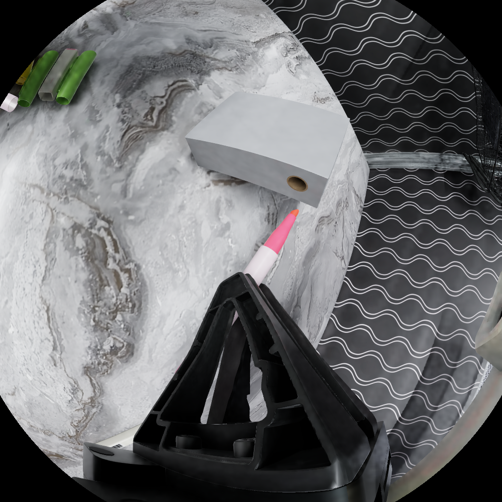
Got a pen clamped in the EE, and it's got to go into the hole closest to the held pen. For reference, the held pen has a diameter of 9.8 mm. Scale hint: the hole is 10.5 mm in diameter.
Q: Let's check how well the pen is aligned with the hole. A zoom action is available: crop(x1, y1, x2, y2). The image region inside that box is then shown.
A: crop(230, 170, 370, 310)
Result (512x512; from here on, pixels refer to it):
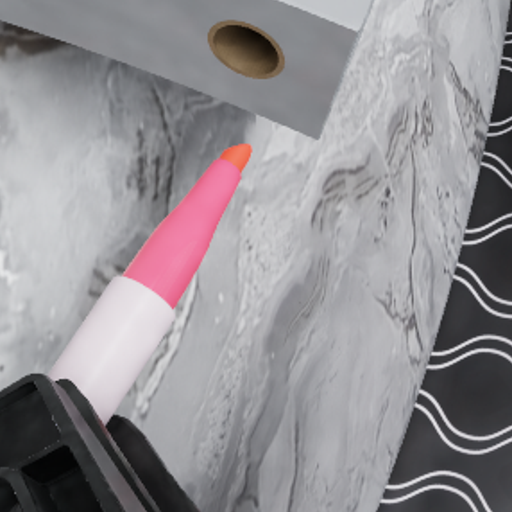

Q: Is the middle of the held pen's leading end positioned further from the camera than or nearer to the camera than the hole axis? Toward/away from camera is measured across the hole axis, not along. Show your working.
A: Leading end at x=242, y=144, hole at x=245, y=50
Gap along the axis ≈ 13.1 mm
Pushed straight in, it lands at x=273, y=79
Its miss has a component of 12.8 px further from the camera
Scale that way ≈ 3.93 px/mm
Offset = 12.8 / 3.93 = 3.3 mm
Answer: Further

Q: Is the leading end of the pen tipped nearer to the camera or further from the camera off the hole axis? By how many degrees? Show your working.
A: If it were straight, the pen would be seen about 59° from end-on
It's seen about 60° from end-on
Its rear end leans 60 - 59 = 1° further from the camera, so its leading end points nearer to the camera
Answer: Nearer, 1 degree

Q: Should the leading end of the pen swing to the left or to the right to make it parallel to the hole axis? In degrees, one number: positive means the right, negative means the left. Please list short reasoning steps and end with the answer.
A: Leading end at x=242, y=144
30 mm back along its center line: x=132, y=314
If it were straight, that would be at x=153, y=325
The difference has a component of 23.4 px to the left
At about 7.69 px/mm, that's 23.4 / 7.69 = 3.0 mm
Its rear end leans asin(3.0 / 30) = 6° that way, so its leading end points to the right
Answer: -6

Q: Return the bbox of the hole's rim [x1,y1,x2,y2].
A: [213, 25, 278, 74]

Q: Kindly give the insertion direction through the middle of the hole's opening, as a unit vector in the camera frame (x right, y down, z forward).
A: [0.46, -0.85, 0.25]

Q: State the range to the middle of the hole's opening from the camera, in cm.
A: 11.1 cm
